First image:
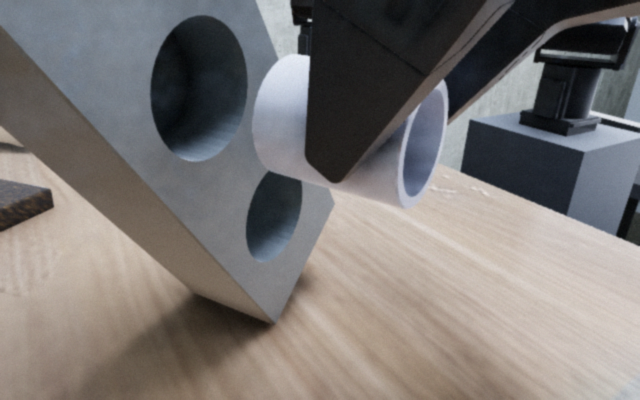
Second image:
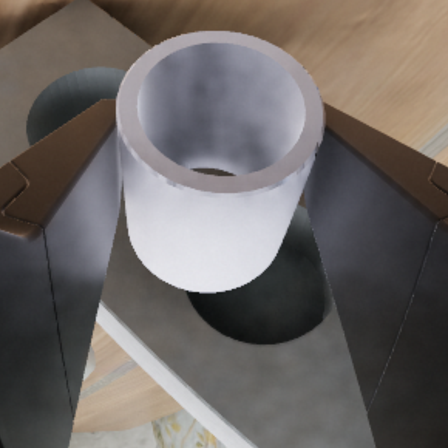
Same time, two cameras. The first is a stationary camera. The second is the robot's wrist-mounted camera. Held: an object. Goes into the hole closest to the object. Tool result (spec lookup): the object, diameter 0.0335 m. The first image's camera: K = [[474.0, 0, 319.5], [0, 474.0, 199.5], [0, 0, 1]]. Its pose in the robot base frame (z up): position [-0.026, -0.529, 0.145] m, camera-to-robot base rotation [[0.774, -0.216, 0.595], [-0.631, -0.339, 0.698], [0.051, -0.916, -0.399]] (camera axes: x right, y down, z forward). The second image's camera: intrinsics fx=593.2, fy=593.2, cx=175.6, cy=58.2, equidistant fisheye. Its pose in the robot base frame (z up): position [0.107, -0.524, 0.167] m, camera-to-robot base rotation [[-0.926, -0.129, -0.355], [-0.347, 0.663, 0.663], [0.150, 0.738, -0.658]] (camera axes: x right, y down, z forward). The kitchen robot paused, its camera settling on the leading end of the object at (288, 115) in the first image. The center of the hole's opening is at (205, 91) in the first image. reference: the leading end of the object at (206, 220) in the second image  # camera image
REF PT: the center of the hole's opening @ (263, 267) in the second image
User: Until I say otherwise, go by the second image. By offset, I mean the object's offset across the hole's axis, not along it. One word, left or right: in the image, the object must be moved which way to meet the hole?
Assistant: right
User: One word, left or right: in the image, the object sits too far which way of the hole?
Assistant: left
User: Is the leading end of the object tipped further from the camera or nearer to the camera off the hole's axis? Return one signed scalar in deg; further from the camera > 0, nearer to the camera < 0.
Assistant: -1
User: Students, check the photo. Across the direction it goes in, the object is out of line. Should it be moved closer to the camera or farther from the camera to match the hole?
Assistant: Closer
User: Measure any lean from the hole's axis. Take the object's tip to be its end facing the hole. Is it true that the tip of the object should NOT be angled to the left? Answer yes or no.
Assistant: yes
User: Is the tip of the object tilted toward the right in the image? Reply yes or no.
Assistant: no
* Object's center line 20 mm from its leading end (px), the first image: (350, 128)
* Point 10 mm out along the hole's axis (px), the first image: (234, 96)
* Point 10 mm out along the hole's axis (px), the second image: (267, 251)
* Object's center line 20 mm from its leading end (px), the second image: (212, 171)
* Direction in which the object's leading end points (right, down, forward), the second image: [-0.02, 0.67, 0.74]
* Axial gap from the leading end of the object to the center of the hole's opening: 18.9 mm
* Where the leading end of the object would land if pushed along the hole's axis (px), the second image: (205, 253)
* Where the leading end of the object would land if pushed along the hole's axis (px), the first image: (235, 105)
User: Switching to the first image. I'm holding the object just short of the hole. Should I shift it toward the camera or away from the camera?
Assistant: I should shift it toward the camera.
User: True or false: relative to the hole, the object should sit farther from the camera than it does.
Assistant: False
